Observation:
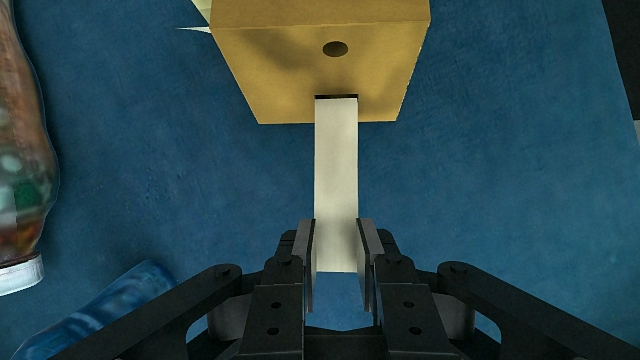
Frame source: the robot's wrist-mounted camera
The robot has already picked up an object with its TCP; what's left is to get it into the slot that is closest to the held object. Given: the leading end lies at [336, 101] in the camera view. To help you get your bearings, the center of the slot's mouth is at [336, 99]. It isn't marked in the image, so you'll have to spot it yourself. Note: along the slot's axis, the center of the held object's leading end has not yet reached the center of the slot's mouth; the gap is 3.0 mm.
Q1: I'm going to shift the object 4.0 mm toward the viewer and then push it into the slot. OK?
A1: Not yet. That move goes the wrong way. Tilt the object's tail end 11° toward the viewer, pivoting on its leading end. Roll it 5° clockwise, as seen from its tail end. Move the object 4.0 mm away from the viewer. Then push it straight in.
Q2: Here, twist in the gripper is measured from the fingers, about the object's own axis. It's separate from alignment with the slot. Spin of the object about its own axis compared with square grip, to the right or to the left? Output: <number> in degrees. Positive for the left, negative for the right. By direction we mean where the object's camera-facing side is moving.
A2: 6
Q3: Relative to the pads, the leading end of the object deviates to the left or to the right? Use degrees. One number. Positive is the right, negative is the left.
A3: 1
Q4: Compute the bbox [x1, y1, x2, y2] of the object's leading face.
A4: [314, 97, 357, 104]
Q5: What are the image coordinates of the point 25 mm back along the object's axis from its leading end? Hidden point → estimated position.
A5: [336, 156]
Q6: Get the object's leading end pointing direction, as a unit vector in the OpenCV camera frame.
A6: [0.00, -1.00, 0.08]
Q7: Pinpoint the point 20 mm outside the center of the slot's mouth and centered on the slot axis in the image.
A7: [337, 139]
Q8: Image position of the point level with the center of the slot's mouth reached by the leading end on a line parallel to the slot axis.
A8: [336, 95]
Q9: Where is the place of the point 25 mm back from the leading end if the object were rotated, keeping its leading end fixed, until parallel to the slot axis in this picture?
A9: [337, 153]
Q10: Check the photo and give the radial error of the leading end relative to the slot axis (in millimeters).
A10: 4.0
